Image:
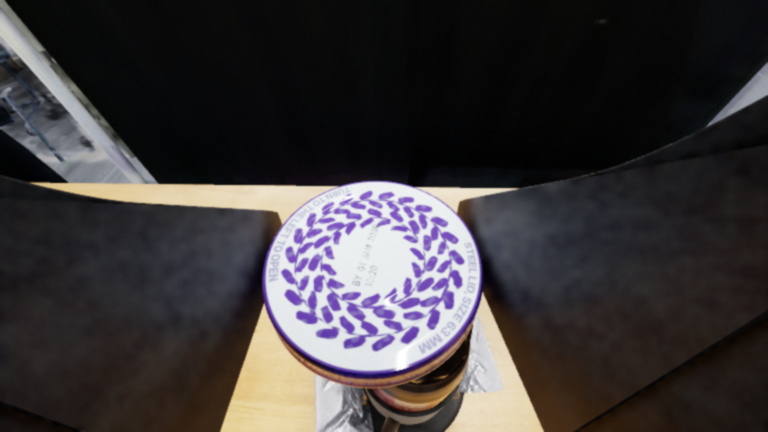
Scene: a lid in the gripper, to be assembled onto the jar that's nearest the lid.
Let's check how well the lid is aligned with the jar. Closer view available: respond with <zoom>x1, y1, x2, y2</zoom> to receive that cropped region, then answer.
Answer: <zoom>180, 52, 560, 432</zoom>
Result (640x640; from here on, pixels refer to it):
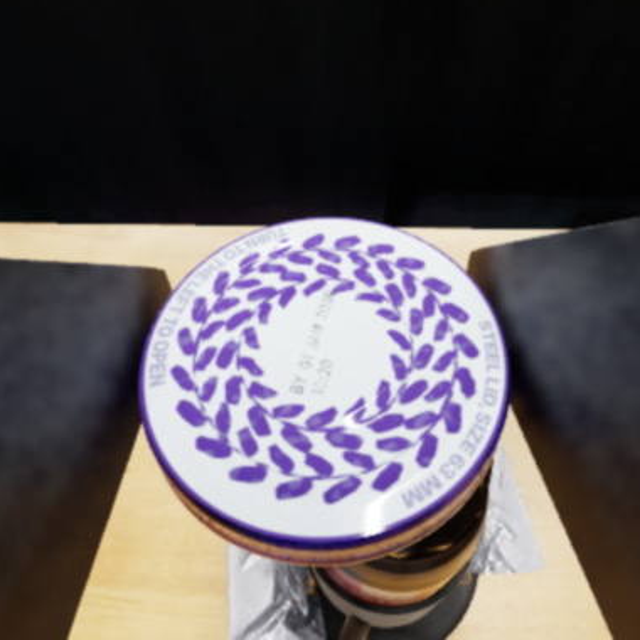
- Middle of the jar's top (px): (401, 450)
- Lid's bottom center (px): (326, 367)
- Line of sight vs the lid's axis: 29°
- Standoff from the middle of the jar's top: 79 mm
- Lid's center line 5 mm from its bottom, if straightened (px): (325, 354)
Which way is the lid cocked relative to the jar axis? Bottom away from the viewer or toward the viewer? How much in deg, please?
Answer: Toward, 1°
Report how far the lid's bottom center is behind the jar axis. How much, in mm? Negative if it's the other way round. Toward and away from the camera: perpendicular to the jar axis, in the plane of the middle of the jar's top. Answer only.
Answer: -14
